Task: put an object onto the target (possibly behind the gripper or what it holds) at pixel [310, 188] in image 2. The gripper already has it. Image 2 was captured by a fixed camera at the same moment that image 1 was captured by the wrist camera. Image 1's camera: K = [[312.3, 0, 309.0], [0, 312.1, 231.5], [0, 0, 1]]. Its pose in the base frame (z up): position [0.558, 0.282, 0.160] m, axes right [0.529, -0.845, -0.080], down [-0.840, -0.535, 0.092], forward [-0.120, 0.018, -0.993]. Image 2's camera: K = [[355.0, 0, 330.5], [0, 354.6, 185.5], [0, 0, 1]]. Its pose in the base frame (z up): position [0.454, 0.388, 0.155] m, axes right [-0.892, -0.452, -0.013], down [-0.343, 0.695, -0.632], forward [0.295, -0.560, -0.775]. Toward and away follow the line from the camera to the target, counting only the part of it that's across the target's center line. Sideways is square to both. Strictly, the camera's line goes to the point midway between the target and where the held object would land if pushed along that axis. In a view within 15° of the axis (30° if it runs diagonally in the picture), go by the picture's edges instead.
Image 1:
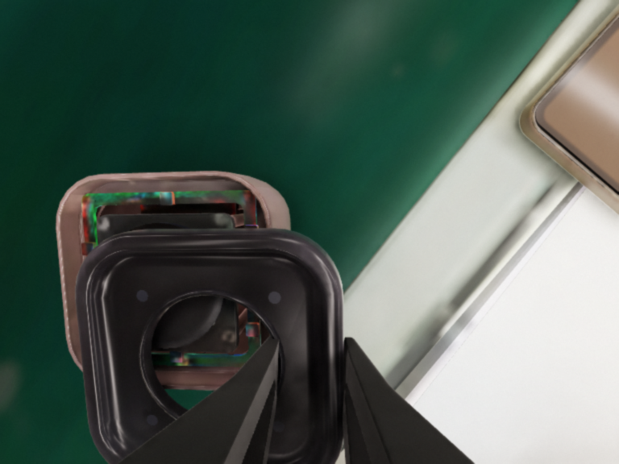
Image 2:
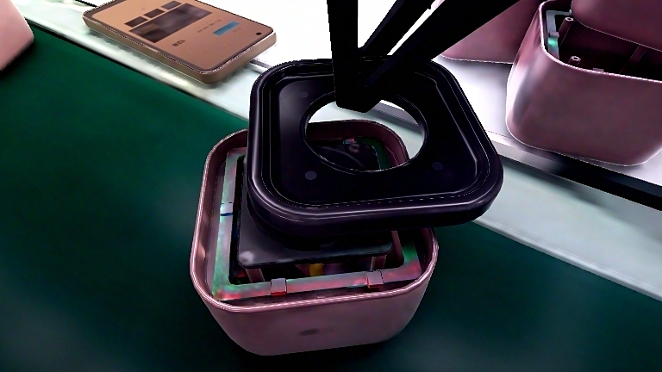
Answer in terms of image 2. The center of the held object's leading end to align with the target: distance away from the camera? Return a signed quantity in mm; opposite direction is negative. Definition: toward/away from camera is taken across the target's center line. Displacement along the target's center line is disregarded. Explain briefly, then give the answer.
Image 2: leading end at x=363, y=135, target at x=310, y=188
Image 1: leading end at x=215, y=354, target at x=159, y=287
Let g be the gap along the axis, d the offset away from image 2's camera, and s the offset to the right in image 2
s ≈ 20.3 mm
In image 2 it looks 18.9 mm out along the axis: 0.63 g + 0.77 d - 0.1 s = 18.9
In image 1 it looks -6.1 mm out along the axis: 0.55 g - 0.71 d + 0.44 s = -6.1
Solving: g = 3.8 mm, d = 24.1 mm
So: -24.1
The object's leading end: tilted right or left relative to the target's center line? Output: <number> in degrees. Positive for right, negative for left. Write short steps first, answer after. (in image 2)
Leading end at x=363, y=135
10 mm back along its center line: x=365, y=116
If it were straight, that would be at x=365, y=116
The difference has a component of 0.6 px right
At about 2.65 px/mm, that's 0.6 / 2.65 = 0.2 mm
Its back end leans asin(0.2 / 10) = 1° that way, so its leading end points left
So: -1
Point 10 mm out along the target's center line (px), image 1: x=142, y=295
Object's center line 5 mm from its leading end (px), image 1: x=210, y=362
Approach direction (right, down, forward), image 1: [0.08, -0.09, 0.99]
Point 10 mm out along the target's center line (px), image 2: x=308, y=170
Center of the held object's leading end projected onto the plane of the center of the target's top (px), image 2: x=363, y=142
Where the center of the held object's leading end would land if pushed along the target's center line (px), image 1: x=219, y=349
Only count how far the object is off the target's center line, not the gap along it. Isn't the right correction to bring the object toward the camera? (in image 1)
No
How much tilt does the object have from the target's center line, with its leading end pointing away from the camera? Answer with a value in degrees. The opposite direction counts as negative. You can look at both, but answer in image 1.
-1
